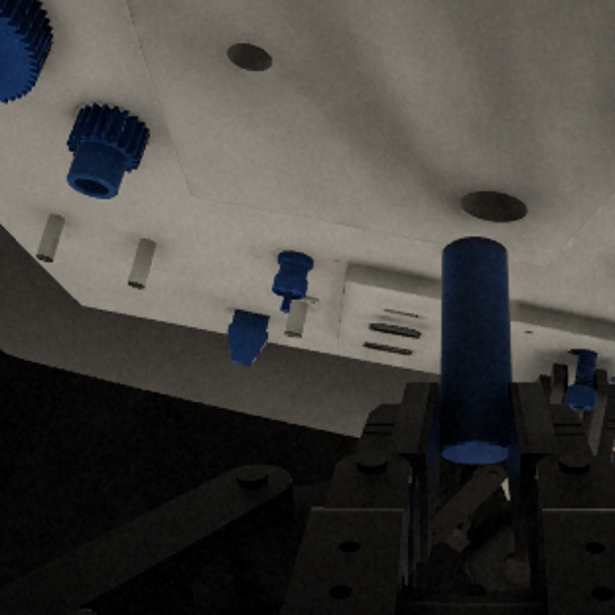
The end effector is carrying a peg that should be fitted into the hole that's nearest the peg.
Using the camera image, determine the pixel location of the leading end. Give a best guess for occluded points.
(474, 253)

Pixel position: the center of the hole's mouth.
(493, 207)

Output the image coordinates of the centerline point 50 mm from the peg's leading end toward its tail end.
(475, 453)

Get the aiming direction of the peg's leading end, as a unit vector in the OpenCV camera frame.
[0.01, -0.91, 0.42]

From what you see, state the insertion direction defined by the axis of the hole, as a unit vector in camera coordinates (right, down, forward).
[0.14, -0.96, 0.25]

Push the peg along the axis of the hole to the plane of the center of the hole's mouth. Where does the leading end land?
(481, 206)

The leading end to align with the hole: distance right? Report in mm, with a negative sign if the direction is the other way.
3.0

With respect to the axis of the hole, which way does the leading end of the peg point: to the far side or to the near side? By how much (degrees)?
Far side, 10.4 degrees
